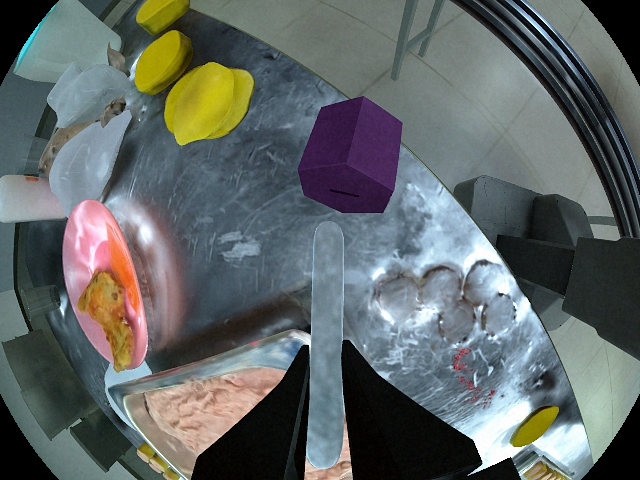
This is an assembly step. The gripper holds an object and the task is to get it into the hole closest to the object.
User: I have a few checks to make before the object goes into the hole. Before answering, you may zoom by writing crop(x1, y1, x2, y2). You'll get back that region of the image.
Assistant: crop(240, 150, 440, 350)
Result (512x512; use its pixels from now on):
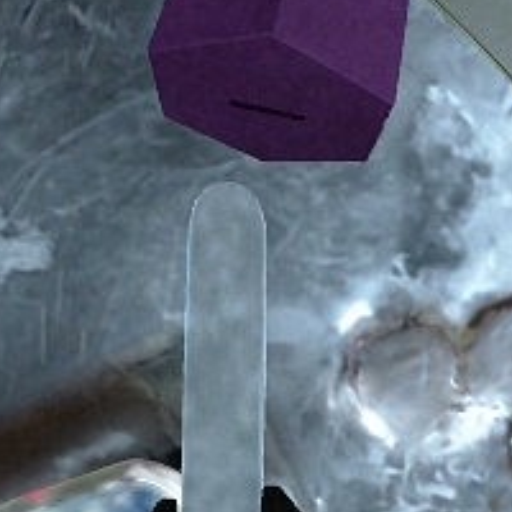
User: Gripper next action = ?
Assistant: Swing the object's back end 13 degrees left and 3 degrees away from the camera, pivoting on its leading end. Shift the object 4 mm right and 3 mm towards the camera. Then guide it straight in.
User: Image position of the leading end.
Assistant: (227, 182)
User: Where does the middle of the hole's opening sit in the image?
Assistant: (266, 110)
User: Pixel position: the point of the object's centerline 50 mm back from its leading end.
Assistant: (223, 429)
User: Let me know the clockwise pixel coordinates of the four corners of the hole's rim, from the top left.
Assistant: (227, 99), (306, 116), (305, 122), (227, 105)
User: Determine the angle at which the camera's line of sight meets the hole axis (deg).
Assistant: 63 degrees
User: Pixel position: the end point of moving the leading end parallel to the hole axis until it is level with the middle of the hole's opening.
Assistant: (246, 111)
